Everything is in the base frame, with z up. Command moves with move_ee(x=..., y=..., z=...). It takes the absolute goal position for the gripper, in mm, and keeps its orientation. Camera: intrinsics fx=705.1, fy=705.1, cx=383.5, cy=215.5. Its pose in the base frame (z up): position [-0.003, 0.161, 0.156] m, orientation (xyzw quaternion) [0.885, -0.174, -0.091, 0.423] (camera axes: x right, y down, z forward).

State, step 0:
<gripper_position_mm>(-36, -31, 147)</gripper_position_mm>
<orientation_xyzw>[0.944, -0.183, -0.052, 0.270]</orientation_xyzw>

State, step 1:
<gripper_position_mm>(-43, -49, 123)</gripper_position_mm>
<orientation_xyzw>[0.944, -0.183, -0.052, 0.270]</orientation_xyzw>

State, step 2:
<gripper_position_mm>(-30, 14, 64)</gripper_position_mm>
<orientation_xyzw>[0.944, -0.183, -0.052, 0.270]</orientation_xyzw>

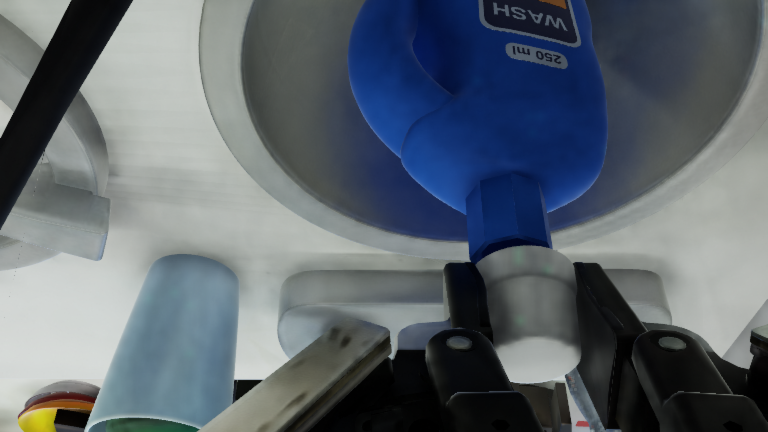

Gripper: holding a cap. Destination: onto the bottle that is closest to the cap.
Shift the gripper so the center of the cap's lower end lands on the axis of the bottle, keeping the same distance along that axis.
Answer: move_ee(x=-31, y=18, z=64)
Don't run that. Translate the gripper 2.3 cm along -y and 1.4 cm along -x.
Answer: move_ee(x=-44, y=-9, z=64)
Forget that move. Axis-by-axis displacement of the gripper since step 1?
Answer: (13, 63, -59)
